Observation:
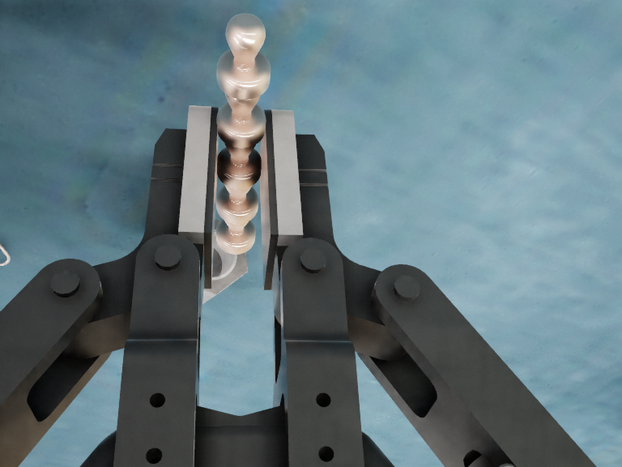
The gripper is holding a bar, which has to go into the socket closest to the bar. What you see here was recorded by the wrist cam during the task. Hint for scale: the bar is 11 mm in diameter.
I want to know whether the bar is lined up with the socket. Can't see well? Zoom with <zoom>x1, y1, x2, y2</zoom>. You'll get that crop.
<zoom>130, 150, 320, 340</zoom>
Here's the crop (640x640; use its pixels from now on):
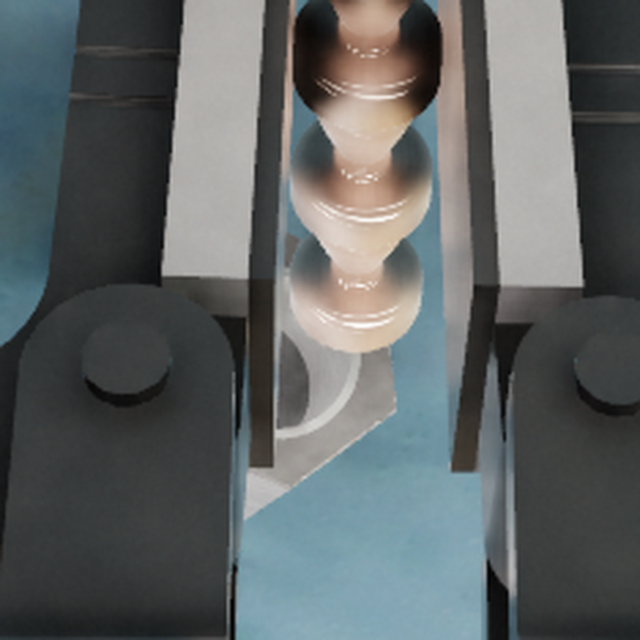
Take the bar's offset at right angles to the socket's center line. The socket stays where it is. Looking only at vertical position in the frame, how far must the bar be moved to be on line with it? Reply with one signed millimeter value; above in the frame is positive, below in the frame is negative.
-3.0 mm
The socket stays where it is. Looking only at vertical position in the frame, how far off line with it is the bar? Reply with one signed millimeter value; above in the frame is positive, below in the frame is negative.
+3.0 mm
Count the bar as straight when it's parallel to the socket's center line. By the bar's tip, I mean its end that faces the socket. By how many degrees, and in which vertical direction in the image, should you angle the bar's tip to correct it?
18° up
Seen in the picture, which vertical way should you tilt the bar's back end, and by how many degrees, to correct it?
Down, 18°
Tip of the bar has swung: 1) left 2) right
2
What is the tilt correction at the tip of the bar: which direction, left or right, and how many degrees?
Left, 12°
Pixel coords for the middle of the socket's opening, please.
(274, 351)
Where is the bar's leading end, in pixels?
(355, 298)
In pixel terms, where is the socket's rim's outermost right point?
(351, 356)
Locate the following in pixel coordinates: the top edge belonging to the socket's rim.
(277, 274)
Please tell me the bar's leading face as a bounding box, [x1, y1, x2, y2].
[289, 243, 420, 355]
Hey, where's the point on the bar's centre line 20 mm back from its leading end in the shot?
(361, 165)
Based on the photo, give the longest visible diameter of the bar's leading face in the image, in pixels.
131
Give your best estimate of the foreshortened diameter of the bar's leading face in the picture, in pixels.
112
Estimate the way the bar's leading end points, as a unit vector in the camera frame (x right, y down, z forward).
[-0.11, 0.52, 0.85]
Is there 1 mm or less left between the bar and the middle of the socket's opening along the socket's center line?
No
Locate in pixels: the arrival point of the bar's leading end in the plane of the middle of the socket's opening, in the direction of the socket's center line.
(329, 322)
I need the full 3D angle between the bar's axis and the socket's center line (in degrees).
22
